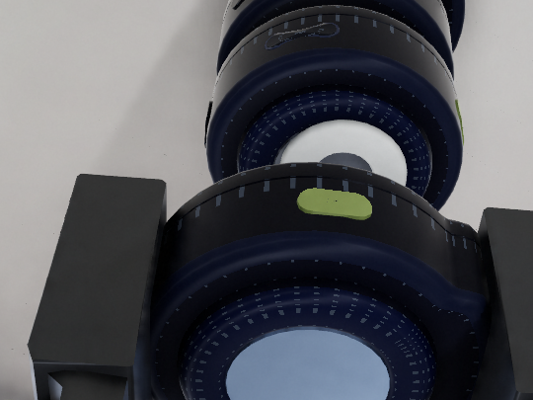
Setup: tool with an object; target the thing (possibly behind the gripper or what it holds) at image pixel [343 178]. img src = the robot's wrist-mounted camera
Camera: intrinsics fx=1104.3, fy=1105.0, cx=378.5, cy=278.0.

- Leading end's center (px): (319, 284)
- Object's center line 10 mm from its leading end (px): (319, 366)
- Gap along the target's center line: 22.8 mm
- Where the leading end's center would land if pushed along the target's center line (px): (322, 133)
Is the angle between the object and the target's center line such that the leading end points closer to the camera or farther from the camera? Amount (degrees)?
0 degrees
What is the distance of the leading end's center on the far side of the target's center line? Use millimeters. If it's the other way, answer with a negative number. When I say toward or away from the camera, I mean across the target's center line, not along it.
-6.1
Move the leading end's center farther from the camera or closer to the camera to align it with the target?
Farther
